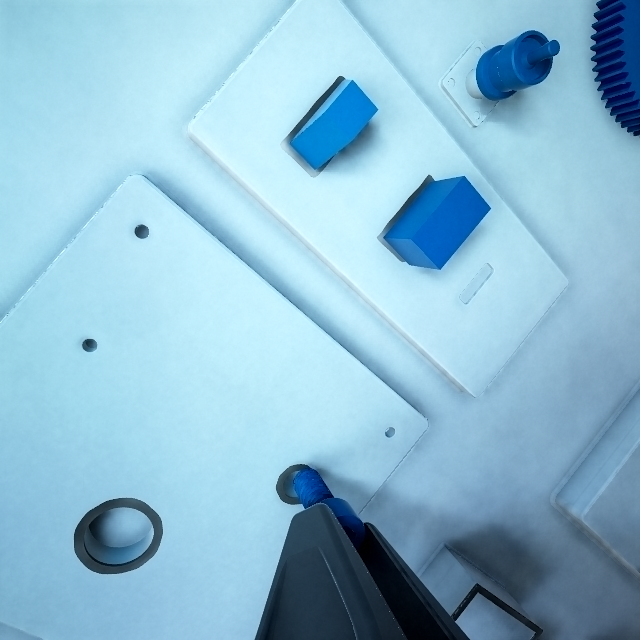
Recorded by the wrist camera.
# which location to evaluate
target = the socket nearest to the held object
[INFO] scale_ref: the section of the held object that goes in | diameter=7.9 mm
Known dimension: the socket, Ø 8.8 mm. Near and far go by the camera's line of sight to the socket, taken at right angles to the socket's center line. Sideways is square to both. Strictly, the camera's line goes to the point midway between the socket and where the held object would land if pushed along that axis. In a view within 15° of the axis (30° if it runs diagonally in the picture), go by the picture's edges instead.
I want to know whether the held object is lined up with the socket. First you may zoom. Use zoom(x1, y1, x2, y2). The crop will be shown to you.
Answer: zoom(240, 420, 350, 530)
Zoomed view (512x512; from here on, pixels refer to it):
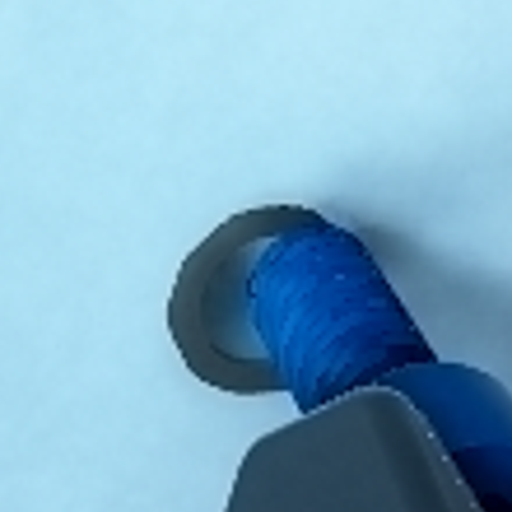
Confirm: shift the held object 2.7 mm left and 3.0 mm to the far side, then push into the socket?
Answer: Yes. It's already straight, so go ahead.
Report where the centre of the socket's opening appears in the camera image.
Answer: (267, 301)
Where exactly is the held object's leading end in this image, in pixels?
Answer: (306, 280)
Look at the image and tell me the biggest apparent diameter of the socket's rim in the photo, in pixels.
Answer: 144 px
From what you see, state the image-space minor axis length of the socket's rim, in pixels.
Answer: 120 px
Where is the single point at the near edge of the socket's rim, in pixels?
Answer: (238, 246)
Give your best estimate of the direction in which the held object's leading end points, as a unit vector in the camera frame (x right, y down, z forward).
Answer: [-0.32, -0.17, 0.93]
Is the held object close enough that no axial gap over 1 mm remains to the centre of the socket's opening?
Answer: no
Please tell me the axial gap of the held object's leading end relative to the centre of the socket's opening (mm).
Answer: 4.8 mm
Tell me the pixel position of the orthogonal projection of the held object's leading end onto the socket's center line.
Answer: (287, 342)
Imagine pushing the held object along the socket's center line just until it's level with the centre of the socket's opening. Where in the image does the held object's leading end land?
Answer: (286, 241)
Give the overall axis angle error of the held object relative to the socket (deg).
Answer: 1 degree
